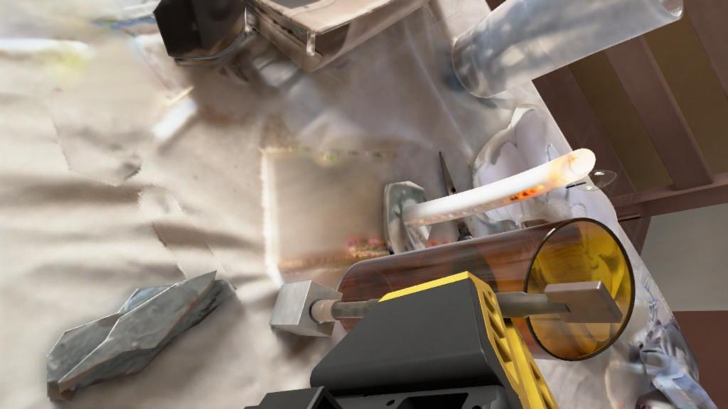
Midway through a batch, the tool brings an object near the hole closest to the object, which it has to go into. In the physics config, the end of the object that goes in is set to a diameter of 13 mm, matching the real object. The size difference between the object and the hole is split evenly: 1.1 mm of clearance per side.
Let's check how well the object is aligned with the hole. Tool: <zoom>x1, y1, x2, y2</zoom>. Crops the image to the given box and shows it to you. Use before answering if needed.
<zoom>280, 270, 380, 370</zoom>
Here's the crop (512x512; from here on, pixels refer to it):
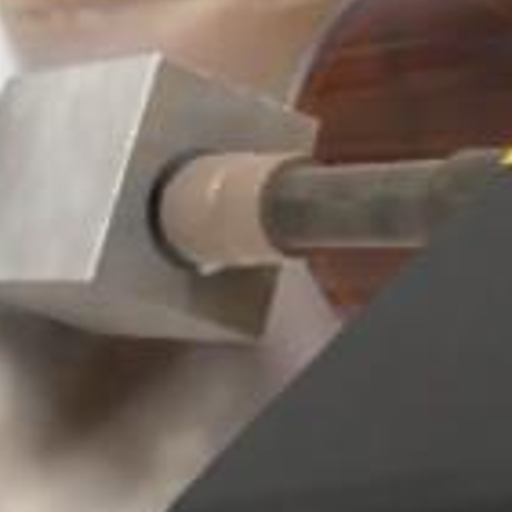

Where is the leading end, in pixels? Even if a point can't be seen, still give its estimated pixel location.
[190, 211]

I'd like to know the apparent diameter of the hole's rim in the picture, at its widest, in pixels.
127

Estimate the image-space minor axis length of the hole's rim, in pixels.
106

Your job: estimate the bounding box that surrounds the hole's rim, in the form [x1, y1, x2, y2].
[146, 148, 252, 274]

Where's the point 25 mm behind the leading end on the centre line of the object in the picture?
[298, 207]

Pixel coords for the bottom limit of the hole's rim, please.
[201, 274]

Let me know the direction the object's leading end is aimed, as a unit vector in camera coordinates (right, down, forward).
[-0.58, 0.22, 0.78]

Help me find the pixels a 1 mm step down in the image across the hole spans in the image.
8.2

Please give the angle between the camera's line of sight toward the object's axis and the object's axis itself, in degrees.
29

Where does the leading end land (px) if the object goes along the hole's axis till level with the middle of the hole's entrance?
[187, 211]

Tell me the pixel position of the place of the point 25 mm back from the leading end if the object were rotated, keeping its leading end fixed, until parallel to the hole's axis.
[298, 206]

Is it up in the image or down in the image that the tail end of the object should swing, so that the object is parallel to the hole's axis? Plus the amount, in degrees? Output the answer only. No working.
0 degrees

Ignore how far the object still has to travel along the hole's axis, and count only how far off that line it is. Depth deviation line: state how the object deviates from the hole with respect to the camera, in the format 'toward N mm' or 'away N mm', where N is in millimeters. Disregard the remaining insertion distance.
toward 2 mm

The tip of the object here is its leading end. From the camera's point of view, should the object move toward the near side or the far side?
Toward the far side.
